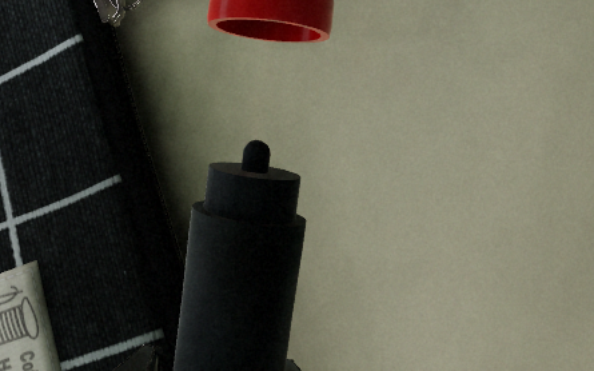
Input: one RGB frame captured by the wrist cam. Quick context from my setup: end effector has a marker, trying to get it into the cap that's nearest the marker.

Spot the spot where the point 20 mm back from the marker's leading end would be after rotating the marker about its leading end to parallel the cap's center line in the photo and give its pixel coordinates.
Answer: (243, 262)
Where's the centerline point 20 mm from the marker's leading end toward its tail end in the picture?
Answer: (243, 258)
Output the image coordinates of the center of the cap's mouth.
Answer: (268, 30)
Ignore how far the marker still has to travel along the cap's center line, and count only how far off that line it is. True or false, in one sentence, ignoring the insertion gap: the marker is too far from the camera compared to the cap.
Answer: True, it is too far from the camera.
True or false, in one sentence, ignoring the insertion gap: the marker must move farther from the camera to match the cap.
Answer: False, it must not move farther from the camera.
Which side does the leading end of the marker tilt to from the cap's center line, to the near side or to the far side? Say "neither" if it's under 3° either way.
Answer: Near side
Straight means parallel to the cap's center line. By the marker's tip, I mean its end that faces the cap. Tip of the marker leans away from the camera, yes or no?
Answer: No
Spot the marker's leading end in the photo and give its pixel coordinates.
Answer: (258, 139)
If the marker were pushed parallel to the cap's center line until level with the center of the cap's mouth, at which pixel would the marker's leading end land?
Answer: (270, 38)
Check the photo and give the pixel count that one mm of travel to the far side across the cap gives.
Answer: 1.1
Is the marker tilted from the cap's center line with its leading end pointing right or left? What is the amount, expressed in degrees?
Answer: 0°
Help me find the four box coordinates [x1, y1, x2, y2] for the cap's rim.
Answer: [216, 19, 321, 41]
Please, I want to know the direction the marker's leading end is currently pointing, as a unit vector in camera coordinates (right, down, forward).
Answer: [0.12, -0.99, -0.09]
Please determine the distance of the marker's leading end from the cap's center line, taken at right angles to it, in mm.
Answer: 7.2
